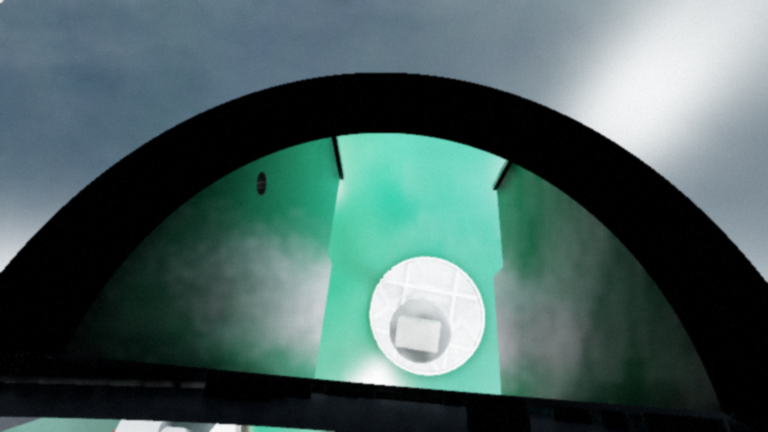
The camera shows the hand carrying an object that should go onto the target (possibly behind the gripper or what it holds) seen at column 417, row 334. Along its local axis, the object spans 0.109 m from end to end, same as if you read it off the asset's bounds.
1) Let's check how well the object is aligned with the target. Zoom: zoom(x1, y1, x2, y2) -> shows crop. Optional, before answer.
zoom(220, 142, 510, 432)
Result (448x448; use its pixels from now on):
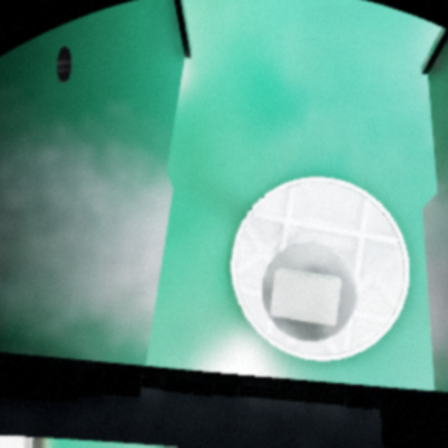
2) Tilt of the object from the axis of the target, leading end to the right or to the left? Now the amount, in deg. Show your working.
Leading end at (292, 291)
50 mm back along its center line: (319, 230)
If it were straight, that would be at (277, 335)
The difference has a component of 43.0 px to the right
At about 7.74 px/mm, that's 43.0 / 7.74 = 5.6 mm
Its rear end leans asin(5.6 / 50) = 6° that way, so its leading end points to the left
=> 6° left
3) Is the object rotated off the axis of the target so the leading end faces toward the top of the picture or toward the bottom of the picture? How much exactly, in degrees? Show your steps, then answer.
Leading end at (292, 291)
50 mm back along its center line: (319, 230)
If it were straight, that would be at (277, 335)
The difference has a component of 104.1 px toward the top of the picture
At about 8.06 px/mm, that's 104.1 / 8.06 = 12.9 mm
Its rear end leans asin(12.9 / 50) = 15° that way, so its leading end points toward the bottom of the picture
=> 15° down
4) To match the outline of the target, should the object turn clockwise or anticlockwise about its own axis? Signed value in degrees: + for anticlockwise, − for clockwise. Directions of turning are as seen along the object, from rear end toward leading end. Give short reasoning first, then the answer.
Across its leading end, its midline runs from (149, 279) to (438, 303)
Matched to the target, that would run from (152, 264) to (438, 319)
So it's rolled about 6° anticlockwise
=> -6
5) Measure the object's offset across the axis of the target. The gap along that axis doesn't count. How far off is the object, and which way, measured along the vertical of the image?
5.1 mm toward the top
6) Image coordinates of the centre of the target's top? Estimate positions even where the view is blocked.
(305, 297)
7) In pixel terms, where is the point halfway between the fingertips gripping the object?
(304, 240)
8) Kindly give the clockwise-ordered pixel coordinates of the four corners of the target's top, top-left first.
(275, 267), (343, 280), (336, 328), (267, 315)
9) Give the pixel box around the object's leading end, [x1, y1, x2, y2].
[132, 188, 446, 415]
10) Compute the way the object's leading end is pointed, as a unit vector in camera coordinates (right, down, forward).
[0.00, 0.46, 0.89]
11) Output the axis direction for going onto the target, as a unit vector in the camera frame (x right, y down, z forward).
[0.11, 0.21, 0.97]
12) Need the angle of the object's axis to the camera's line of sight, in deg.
10
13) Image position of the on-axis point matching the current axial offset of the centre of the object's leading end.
(302, 316)
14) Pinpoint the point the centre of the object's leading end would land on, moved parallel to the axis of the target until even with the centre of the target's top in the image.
(297, 278)
